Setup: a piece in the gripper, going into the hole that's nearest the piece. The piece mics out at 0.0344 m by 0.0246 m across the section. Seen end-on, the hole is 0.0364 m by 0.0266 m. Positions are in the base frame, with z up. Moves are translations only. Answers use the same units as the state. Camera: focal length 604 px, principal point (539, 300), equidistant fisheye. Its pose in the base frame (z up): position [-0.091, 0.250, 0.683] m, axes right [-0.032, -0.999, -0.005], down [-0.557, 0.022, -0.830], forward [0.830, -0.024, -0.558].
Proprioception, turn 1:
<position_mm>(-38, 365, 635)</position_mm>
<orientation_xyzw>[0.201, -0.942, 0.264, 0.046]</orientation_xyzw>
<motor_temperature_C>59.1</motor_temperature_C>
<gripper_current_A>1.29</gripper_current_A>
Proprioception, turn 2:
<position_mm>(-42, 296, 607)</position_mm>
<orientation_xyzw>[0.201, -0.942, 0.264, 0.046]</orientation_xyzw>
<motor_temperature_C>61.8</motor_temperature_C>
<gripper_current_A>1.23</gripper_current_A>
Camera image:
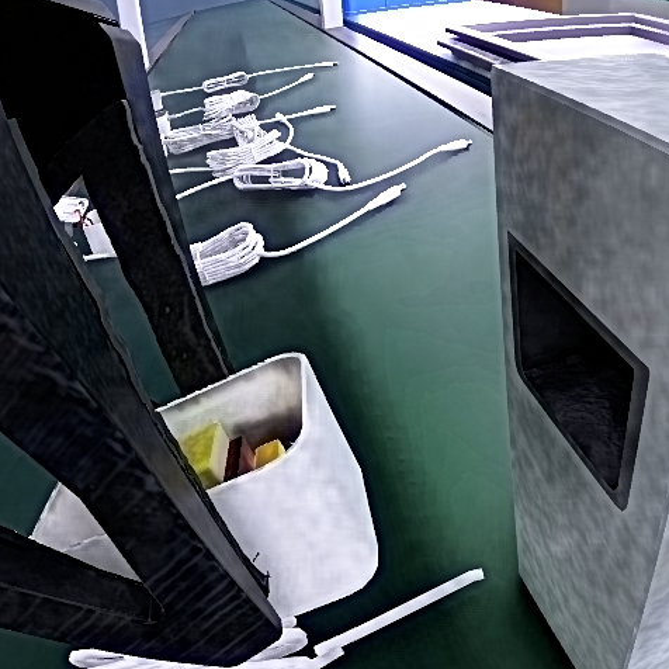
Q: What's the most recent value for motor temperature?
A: 61.8 C
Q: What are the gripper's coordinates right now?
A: (-42, 296, 607)
